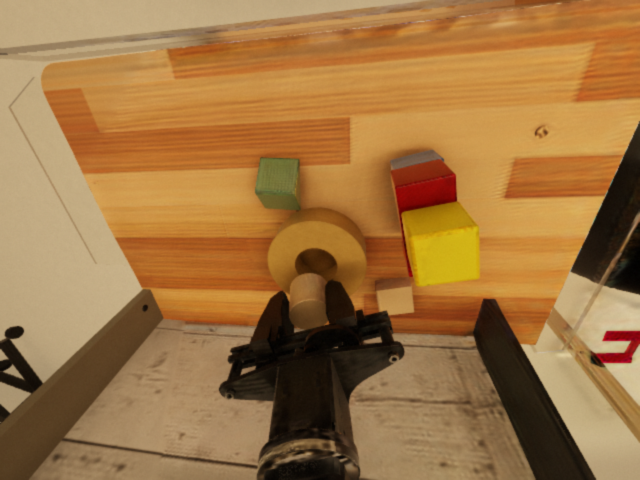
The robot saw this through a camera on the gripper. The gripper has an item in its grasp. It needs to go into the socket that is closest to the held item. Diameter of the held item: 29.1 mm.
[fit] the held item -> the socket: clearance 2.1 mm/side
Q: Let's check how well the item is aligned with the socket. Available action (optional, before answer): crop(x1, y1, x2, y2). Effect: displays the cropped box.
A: crop(250, 230, 380, 360)
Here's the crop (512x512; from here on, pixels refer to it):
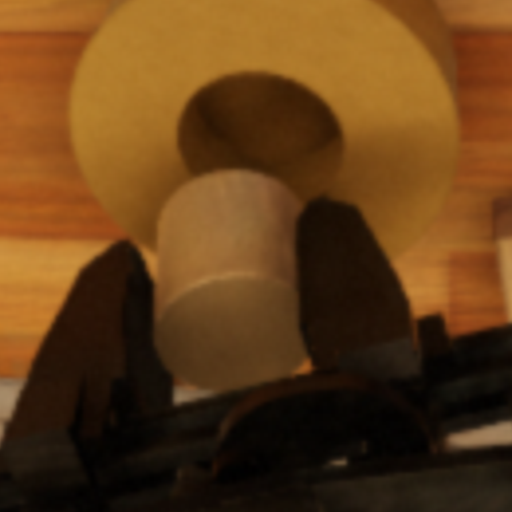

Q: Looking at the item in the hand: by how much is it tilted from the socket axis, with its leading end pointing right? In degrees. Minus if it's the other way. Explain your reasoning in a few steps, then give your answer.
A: Leading end at [232, 226]
20 mm back along its center line: [235, 300]
If it were straight, that would be at [215, 297]
The difference has a component of 20.1 px right
At about 5.52 px/mm, that's 20.1 / 5.52 = 3.6 mm
Its rear end leans asin(3.6 / 20) = 10° that way, so its leading end points left
So: -10

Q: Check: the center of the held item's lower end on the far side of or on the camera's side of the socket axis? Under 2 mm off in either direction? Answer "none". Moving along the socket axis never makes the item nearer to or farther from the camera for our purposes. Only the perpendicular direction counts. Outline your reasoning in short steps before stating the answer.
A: Leading end at [232, 226], socket at [260, 144]
Gap along the axis ≈ 8.4 mm
Pushed straight in, it lands at [239, 200]
Its miss has a component of 59.4 px away from the camera
Scale that way ≈ 3.99 px/mm
Offset = 59.4 / 3.99 = 14.9 mm
So: Far side
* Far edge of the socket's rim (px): [244, 208]
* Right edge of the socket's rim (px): [342, 164]
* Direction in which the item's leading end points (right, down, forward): [-0.06, -0.52, 0.85]
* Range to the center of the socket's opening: 21.3 cm
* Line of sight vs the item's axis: 41°
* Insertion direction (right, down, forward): [0.12, -0.49, 0.86]
